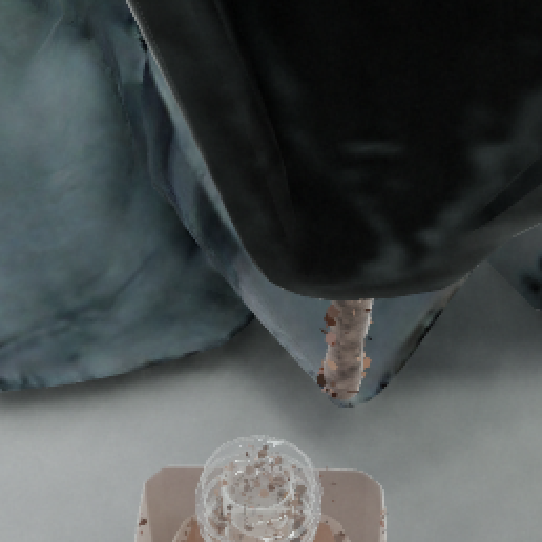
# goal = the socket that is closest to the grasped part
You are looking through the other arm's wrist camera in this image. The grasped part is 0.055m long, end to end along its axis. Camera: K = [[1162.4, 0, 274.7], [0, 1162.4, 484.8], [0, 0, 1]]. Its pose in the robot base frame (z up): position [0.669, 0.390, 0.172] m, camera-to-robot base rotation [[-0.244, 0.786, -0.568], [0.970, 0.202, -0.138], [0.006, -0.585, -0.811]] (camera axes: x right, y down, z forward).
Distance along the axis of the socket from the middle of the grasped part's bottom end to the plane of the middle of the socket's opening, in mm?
7 mm
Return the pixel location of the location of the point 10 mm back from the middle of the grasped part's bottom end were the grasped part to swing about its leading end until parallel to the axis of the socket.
(343, 308)
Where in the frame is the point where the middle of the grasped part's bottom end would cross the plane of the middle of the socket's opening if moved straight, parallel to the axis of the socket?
(333, 436)
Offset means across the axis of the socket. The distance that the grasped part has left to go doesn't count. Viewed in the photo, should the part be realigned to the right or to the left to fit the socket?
Left
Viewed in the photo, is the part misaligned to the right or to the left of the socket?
Right
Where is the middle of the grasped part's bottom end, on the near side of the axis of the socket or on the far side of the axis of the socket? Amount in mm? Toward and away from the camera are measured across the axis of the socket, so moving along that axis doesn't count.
far side, 5 mm
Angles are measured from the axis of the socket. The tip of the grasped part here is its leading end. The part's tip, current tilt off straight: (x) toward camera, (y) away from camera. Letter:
y
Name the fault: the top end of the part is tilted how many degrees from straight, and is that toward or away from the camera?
8 degrees toward the camera
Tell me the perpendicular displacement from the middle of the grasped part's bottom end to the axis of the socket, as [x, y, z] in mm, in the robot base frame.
[6.6, -5.8, 0.0]
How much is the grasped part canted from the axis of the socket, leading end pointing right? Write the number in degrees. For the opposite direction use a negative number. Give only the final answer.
-1
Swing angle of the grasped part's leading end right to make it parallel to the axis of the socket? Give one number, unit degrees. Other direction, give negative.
1
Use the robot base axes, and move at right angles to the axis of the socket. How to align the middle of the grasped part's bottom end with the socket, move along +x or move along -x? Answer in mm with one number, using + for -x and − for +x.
-7
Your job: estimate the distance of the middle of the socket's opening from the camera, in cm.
10.8 cm
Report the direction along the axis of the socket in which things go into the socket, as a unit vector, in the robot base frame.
[0.00, 0.00, -1.00]
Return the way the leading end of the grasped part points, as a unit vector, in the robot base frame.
[-0.14, -0.04, -0.99]
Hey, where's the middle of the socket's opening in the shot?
(257, 478)
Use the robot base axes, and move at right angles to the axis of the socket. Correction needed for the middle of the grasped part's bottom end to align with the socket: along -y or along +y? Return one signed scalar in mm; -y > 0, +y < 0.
6
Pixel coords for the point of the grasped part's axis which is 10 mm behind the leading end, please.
(345, 322)
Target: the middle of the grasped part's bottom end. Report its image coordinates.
(337, 387)
